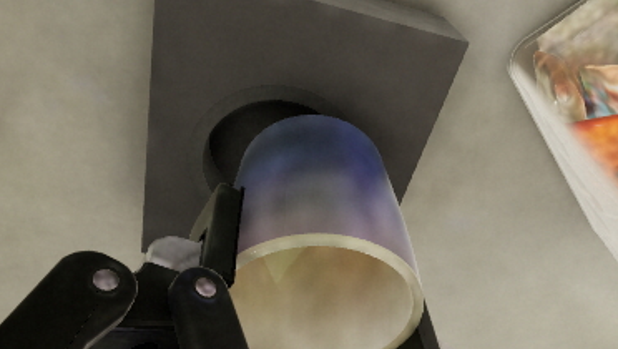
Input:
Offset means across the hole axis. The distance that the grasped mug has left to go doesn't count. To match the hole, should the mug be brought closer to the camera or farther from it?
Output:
Farther
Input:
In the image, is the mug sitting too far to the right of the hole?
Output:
Yes
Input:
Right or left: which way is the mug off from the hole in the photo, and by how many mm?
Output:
Right, 13.7 mm
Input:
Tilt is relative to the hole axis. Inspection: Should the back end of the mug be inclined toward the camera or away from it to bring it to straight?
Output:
The back end should be inclined 4° toward the camera.
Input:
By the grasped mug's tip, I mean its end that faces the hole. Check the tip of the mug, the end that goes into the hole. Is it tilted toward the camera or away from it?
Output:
Toward the camera
